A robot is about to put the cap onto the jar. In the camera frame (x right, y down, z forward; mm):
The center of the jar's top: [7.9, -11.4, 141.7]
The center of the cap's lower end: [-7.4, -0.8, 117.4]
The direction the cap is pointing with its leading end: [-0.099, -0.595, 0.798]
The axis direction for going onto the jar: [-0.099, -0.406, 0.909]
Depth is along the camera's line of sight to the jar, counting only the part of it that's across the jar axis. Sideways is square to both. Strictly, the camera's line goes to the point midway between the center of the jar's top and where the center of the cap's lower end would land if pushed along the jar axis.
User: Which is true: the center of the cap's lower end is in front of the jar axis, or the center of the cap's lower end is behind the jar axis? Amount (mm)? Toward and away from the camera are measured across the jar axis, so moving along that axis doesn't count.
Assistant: 5 mm in front
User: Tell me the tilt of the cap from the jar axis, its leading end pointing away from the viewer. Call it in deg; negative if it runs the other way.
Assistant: -12.2
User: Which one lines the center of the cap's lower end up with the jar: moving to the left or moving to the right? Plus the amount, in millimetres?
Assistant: 17 mm right
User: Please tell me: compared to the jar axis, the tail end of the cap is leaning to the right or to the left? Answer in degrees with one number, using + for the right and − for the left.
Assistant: -3.0
